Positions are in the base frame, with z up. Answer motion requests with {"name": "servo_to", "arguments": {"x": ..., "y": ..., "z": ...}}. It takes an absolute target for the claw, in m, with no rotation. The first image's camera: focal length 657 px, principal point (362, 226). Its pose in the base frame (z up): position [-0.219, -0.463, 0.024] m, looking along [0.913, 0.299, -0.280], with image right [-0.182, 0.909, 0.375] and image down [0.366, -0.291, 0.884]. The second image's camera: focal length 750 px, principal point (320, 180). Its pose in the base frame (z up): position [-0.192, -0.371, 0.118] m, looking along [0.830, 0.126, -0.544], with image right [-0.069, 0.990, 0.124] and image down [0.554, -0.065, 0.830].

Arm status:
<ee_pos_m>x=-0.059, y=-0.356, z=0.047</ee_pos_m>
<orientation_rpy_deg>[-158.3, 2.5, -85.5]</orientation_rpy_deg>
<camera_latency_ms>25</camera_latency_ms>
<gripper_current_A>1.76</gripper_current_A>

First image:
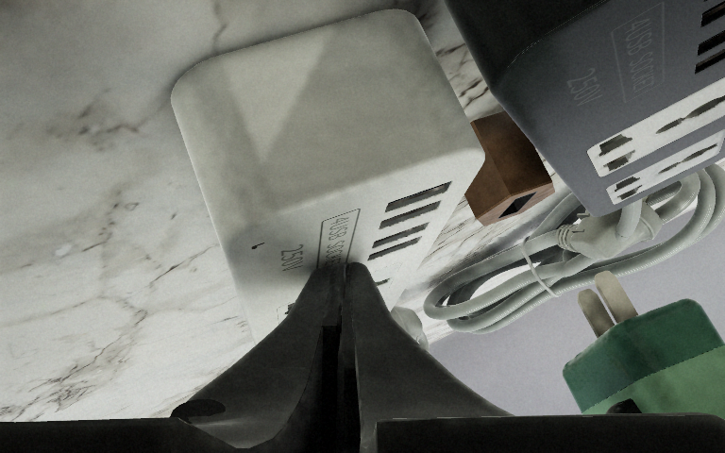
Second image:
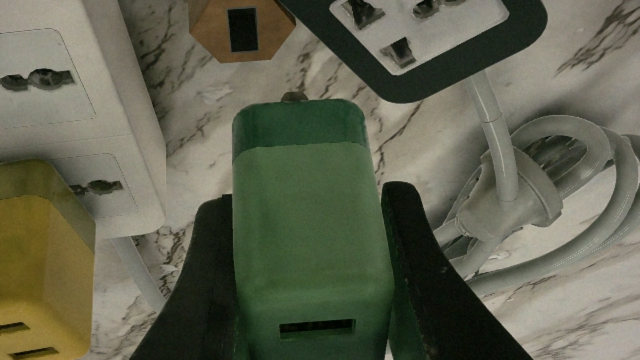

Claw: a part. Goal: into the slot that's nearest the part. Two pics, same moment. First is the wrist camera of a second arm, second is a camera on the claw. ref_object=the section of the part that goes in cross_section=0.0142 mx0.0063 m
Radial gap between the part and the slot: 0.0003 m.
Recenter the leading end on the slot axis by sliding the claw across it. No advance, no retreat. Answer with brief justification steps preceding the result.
Now at x=-0.059, y=-0.356, z=0.047
Move by x=0.001, y=-0.010, z=0.000
x: -0.059 + 0.001 = -0.058
y: -0.356 - 0.010 = -0.366
z: 0.047 + 0.000 = 0.047
=> {"name": "servo_to", "arguments": {"x": -0.058, "y": -0.366, "z": 0.047}}
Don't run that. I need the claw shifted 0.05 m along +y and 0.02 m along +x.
{"name": "servo_to", "arguments": {"x": -0.039, "y": -0.306, "z": 0.047}}
